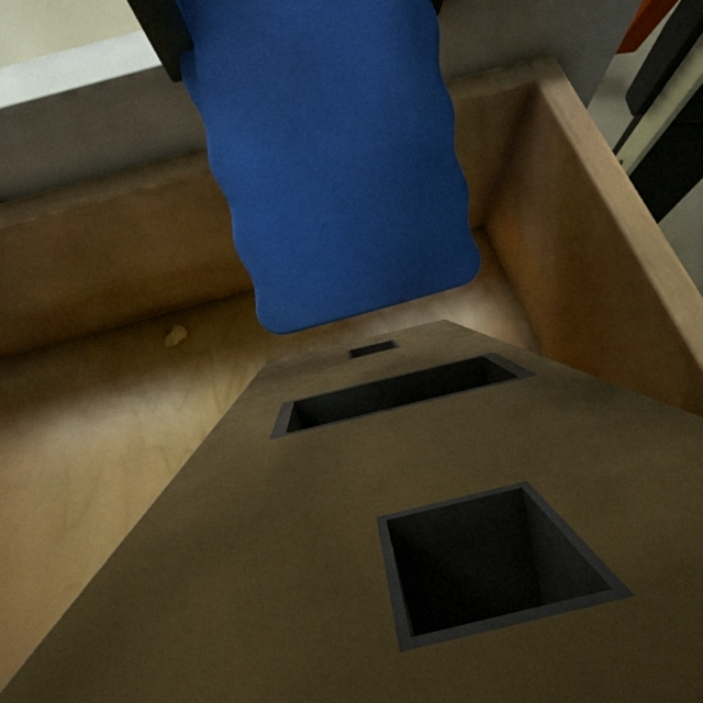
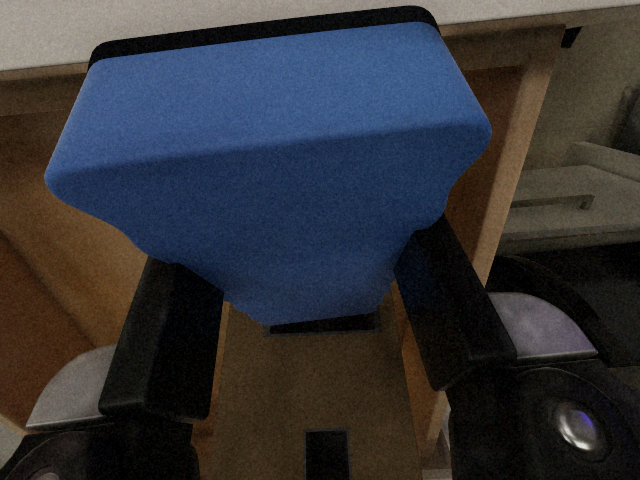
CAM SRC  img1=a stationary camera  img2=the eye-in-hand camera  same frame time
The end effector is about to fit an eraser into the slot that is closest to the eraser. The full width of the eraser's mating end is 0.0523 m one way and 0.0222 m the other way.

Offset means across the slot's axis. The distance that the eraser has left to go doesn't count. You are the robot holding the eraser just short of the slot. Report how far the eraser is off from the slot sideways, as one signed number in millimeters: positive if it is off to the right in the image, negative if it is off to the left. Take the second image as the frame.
-1 mm
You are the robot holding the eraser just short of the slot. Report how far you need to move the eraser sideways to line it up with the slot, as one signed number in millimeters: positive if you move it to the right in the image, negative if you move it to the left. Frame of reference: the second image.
+1 mm
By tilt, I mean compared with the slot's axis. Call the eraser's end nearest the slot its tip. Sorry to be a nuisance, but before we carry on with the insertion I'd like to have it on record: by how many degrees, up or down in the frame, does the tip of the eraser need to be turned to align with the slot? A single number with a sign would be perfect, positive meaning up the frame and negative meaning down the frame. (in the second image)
-3°
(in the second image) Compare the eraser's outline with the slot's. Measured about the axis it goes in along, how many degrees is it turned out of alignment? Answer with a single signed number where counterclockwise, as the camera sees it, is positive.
+4 degrees
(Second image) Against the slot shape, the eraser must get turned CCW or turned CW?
CW
